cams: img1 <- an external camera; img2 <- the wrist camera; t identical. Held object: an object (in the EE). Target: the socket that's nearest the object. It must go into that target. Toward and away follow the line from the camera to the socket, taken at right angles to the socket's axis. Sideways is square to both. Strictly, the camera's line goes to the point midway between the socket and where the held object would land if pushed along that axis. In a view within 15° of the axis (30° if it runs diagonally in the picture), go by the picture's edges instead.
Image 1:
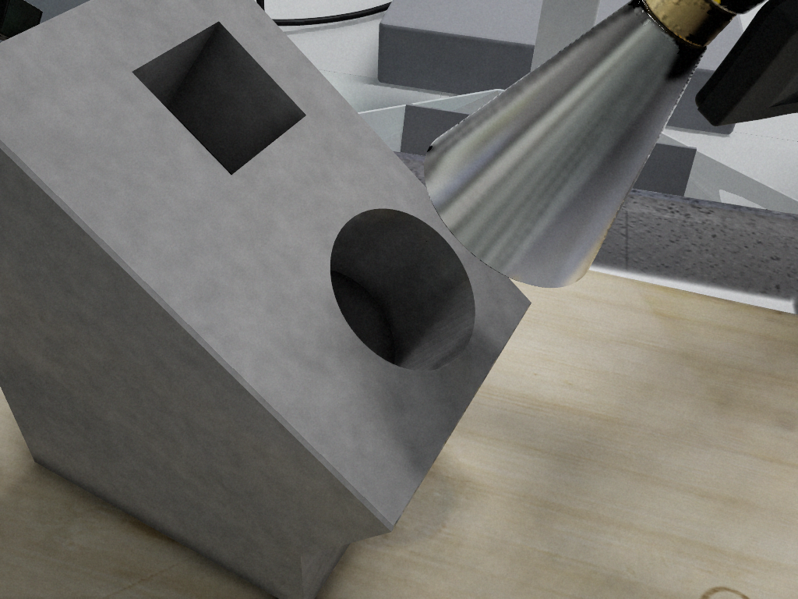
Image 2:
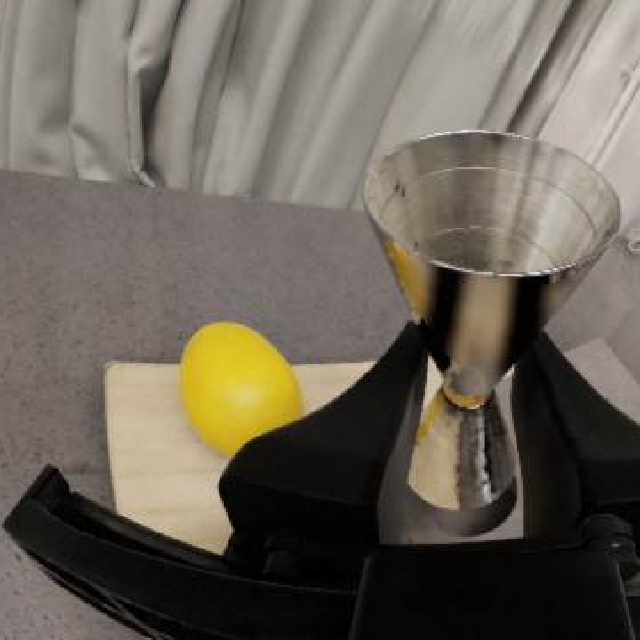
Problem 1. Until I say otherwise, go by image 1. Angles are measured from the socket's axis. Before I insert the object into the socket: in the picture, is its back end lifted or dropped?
Lifted

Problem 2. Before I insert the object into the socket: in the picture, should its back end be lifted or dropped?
Dropped

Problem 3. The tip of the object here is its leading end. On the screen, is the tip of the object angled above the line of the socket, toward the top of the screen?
No

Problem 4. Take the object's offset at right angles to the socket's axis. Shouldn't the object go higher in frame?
No

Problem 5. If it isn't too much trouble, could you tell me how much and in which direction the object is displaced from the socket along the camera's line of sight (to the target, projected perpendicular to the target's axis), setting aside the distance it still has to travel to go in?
1 mm away from the camera
